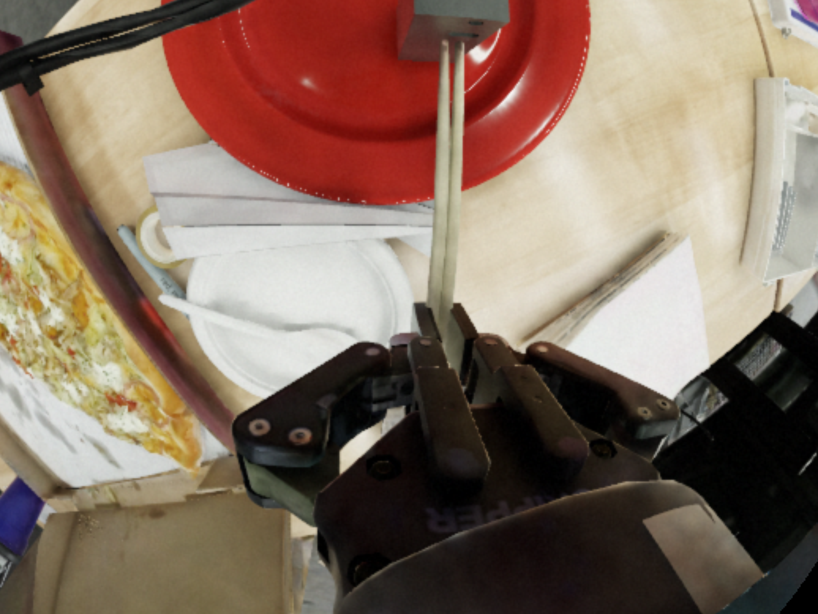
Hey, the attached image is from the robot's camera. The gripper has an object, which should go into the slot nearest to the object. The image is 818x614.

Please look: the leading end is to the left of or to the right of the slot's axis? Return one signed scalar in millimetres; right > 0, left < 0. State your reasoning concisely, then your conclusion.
Leading end at (451, 40), slot at (463, 34)
Gap along the axis ≈ 3.0 mm
Pushed straight in, it lands at (451, 34)
Its miss has a component of 12.3 px left
Scale that way ≈ 2.37 px/mm
Offset = 12.3 / 2.37 = 5.2 mm
Answer: -5.2
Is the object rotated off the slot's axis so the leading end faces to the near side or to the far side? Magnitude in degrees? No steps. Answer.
Far side, 9 degrees
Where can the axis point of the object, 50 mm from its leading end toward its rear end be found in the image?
(449, 153)
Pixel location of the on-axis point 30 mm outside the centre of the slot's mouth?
(464, 101)
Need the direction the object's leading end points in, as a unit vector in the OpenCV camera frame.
[0.04, -0.97, -0.24]
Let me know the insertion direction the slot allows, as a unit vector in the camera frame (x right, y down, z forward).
[-0.02, -0.92, -0.38]
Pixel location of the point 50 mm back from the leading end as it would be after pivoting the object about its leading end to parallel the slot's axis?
(452, 154)
